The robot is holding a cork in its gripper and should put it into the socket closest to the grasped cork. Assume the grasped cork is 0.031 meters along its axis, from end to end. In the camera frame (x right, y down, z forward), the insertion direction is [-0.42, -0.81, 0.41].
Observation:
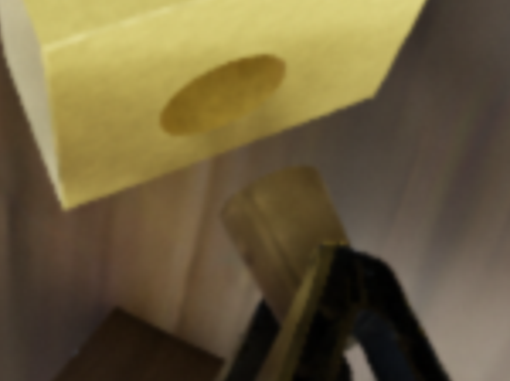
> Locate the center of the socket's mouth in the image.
(223, 96)
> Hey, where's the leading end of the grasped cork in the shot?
(268, 196)
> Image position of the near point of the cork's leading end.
(258, 177)
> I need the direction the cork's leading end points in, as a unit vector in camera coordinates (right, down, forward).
[-0.41, -0.77, 0.48]
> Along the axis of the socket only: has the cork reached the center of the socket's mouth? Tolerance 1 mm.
No
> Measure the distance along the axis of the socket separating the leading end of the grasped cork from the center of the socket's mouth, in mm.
13.5 mm
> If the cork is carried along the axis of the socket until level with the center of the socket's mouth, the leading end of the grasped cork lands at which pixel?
(237, 134)
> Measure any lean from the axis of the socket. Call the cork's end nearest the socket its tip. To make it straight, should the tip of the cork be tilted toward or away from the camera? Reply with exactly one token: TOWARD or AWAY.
TOWARD
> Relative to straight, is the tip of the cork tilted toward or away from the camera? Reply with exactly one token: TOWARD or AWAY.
AWAY
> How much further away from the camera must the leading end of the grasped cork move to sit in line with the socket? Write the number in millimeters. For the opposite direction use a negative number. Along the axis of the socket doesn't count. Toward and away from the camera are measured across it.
-19.2
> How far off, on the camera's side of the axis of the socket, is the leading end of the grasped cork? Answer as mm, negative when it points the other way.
-19.2
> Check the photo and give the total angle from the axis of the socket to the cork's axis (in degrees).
5 deg
